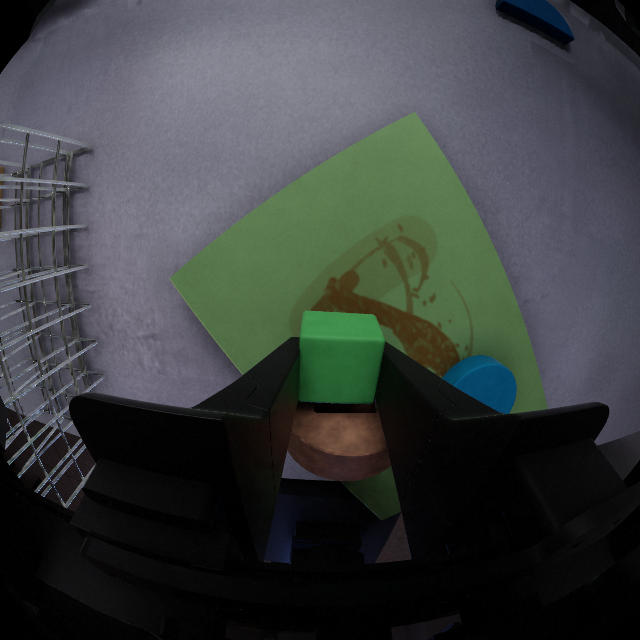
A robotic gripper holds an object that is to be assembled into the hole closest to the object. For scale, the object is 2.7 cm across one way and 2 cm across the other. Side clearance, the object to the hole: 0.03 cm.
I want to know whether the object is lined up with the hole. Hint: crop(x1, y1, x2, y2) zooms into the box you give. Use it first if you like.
crop(220, 290, 420, 490)
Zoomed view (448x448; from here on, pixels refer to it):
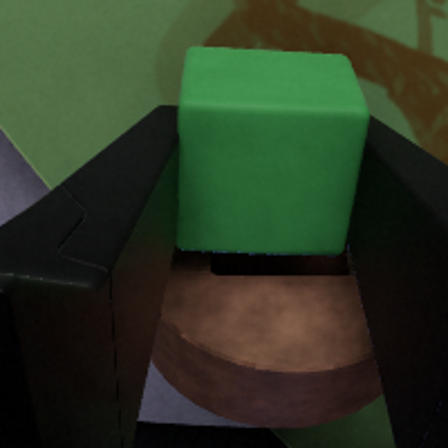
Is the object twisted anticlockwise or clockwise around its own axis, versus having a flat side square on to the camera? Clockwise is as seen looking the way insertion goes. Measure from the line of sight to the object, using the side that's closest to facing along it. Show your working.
Across its leading end, its midline runs from [177, 214] to [335, 220]
Square to the camera, that would run from [178, 209] to [336, 226]
So it's rolled about 6° anticlockwise
Answer: anticlockwise
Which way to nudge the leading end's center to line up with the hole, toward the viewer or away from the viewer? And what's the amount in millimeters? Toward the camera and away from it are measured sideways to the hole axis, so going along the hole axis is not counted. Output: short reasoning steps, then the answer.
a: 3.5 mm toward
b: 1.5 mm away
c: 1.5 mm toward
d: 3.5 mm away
Leading end at [257, 218], hole at [288, 230]
Gap along the axis ≈ 6.2 mm
Pushed straight in, it lands at [255, 242]
Its miss has a component of 14.8 px toward the viewer
Scale that way ≈ 4.21 px/mm
Offset = 14.8 / 4.21 = 3.5 mm
Answer: d
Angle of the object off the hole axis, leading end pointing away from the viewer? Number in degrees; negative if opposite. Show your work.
If it were straight, the object would be seen about 43° from end-on
It's seen about 53° from end-on
Its tail end leans 53 - 43 = 10° away from the viewer, so its leading end points toward the viewer
Answer: -10
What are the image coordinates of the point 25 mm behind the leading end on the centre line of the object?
[271, 86]
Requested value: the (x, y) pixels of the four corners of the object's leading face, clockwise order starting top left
[180, 180], [328, 187], [344, 259], [173, 252]
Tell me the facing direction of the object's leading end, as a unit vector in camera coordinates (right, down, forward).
[-0.06, 0.91, 0.42]
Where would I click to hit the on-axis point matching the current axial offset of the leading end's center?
[292, 206]
